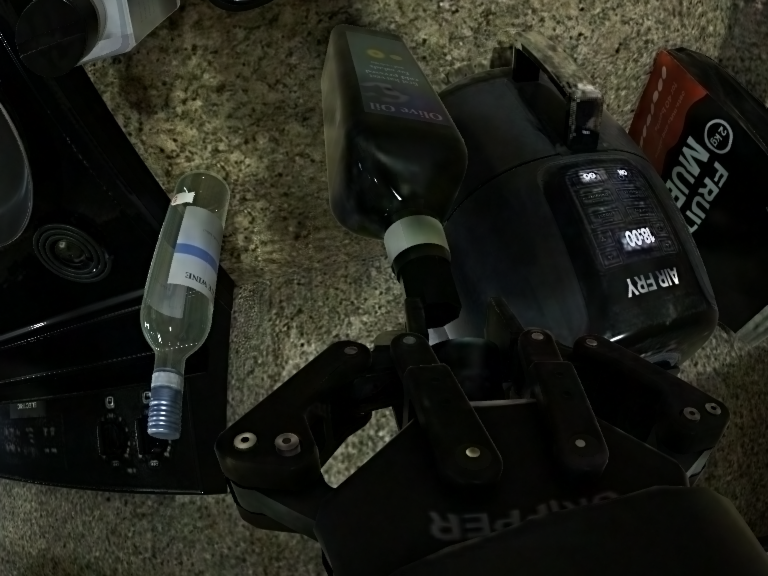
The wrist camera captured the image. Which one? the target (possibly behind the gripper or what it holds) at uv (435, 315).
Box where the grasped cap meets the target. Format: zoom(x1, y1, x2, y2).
zoom(340, 240, 550, 450)
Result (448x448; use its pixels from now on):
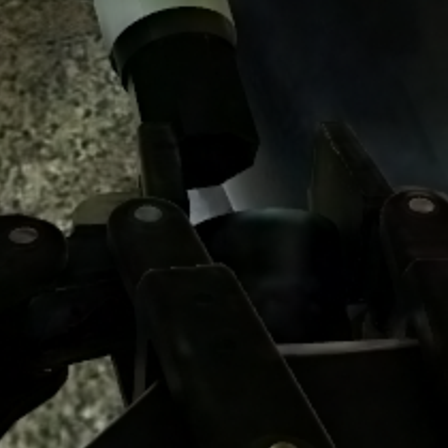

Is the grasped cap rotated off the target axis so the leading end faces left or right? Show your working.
Leading end at [256, 244]
10 mm back along its center line: [261, 294]
If it were straight, that would be at [269, 293]
The difference has a component of 8.6 px left
At about 5.54 px/mm, that's 8.6 / 5.54 = 1.6 mm
Its rear end leans asin(1.6 / 10) = 9° that way, so its leading end points right
Answer: right

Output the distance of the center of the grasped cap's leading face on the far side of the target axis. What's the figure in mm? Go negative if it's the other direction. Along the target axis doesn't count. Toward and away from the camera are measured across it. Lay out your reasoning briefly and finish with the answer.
Leading end at [256, 244], target at [203, 161]
Gap along the axis ≈ 27.0 mm
Pushed straight on, it lands at [224, 124]
Its miss has a component of 30.7 px toward the camera
Scale that way ≈ 2.41 px/mm
Offset = 30.7 / 2.41 = 12.7 mm
Answer: -12.7

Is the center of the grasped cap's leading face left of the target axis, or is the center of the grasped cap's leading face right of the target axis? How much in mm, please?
right, 6.2 mm

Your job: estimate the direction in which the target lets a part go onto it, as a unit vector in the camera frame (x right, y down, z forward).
[-0.15, -0.81, 0.57]
